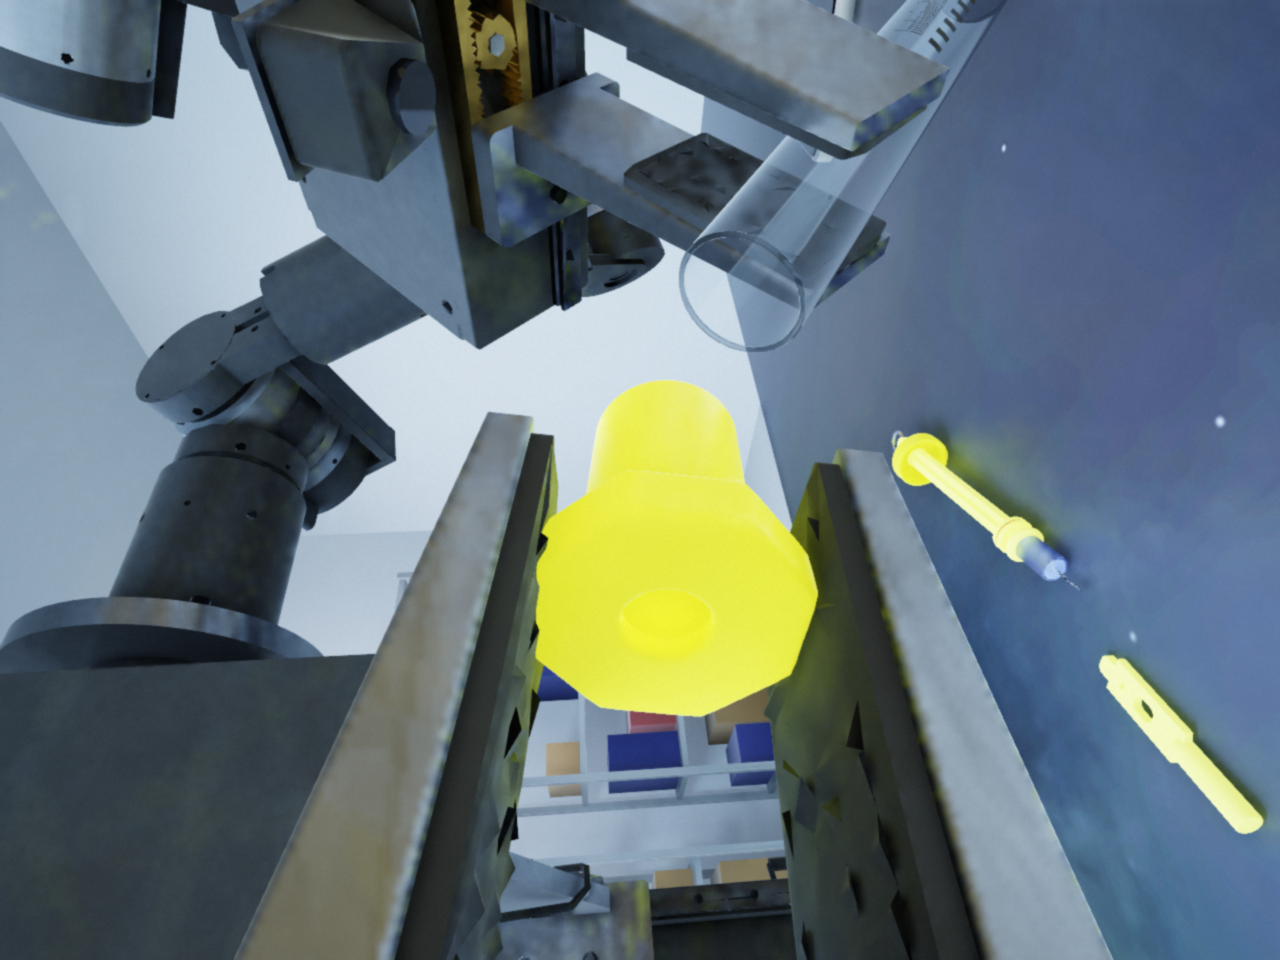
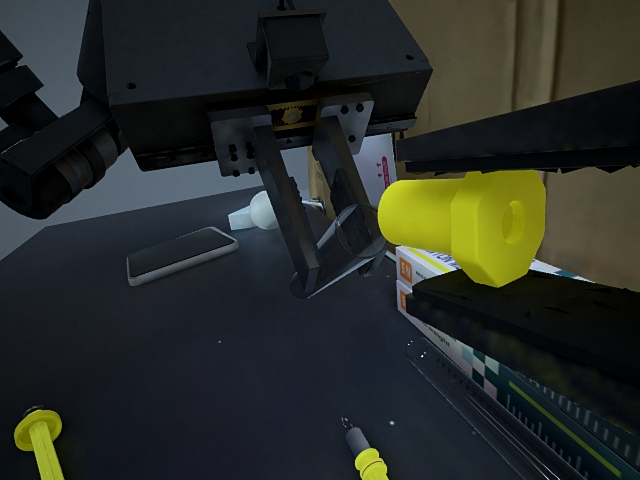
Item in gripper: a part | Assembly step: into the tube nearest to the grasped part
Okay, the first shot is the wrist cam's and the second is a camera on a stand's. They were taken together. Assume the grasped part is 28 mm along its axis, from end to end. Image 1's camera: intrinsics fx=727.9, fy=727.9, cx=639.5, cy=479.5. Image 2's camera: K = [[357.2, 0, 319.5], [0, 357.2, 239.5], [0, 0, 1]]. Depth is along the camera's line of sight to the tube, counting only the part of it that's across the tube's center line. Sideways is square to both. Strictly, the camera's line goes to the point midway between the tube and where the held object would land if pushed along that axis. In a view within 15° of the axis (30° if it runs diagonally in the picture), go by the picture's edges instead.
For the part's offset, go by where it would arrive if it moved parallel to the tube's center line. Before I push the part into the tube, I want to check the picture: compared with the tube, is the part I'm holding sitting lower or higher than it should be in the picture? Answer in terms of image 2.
lower
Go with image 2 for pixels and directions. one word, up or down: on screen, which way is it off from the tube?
down
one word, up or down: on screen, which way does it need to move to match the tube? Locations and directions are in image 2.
up
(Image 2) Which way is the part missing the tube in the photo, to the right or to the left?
It's missing it to the right.
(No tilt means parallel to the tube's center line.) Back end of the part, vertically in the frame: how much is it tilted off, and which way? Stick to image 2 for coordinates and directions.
19.2°, down
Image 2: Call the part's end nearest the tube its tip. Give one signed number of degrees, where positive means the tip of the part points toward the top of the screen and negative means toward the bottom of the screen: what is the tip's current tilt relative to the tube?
19.2
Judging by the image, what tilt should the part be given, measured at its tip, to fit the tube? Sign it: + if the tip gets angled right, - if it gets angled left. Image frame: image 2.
23.5°
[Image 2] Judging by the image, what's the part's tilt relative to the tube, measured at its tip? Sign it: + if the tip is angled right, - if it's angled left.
-23.5°
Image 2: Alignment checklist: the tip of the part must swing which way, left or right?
right
